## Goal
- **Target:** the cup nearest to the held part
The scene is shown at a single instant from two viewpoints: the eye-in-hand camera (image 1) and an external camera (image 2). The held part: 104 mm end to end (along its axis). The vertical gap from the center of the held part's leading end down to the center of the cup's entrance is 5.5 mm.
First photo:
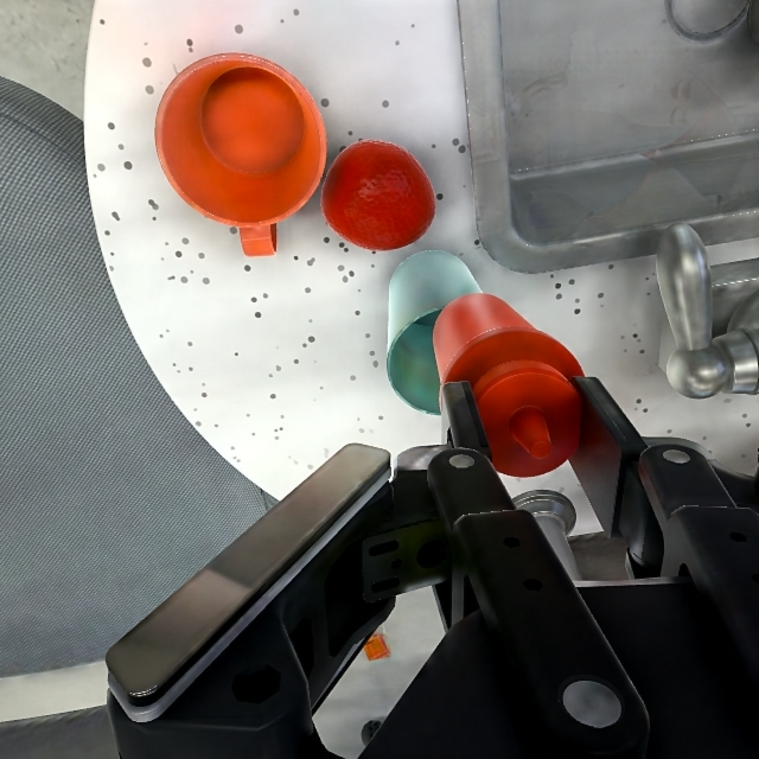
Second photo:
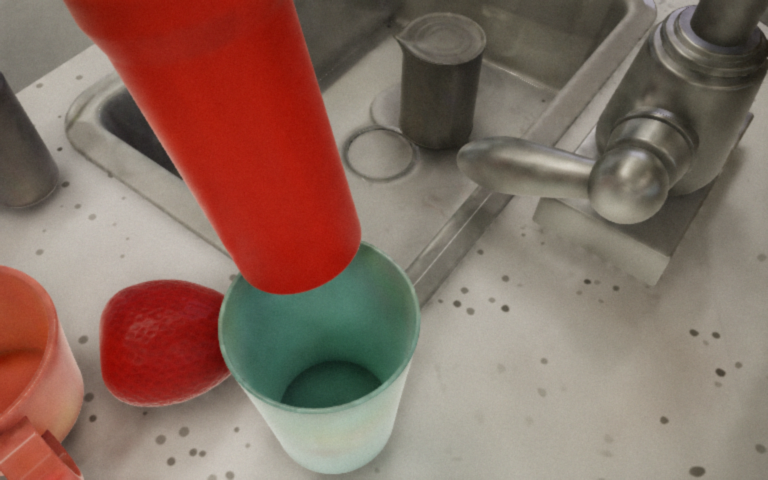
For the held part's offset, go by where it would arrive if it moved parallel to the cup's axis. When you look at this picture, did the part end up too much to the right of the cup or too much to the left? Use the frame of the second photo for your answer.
left
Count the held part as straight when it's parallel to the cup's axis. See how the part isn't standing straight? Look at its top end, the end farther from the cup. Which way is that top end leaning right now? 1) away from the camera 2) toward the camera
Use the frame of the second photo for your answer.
1
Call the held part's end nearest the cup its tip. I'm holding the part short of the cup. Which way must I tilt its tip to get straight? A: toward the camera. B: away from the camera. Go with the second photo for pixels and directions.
B
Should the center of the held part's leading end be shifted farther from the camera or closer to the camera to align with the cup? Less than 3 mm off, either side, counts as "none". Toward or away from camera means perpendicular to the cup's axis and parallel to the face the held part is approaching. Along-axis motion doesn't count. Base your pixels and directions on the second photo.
closer
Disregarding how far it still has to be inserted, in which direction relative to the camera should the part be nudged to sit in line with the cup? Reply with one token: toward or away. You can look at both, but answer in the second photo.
toward
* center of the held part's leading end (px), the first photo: [476, 335]
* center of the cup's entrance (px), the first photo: [450, 363]
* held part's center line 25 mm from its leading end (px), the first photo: [486, 353]
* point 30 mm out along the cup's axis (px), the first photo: [463, 409]
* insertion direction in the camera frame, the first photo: [-0.05, -0.53, 0.85]
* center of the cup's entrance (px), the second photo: [319, 315]
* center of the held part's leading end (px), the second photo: [301, 247]
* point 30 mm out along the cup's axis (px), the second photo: [308, 243]
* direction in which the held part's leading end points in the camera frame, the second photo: [0.21, 0.68, 0.70]
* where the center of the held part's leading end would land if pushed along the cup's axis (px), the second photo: [303, 260]
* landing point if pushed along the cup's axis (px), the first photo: [473, 328]
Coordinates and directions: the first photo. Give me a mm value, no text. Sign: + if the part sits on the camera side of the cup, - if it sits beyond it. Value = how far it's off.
11.6
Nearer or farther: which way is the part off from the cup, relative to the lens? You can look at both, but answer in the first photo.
Nearer
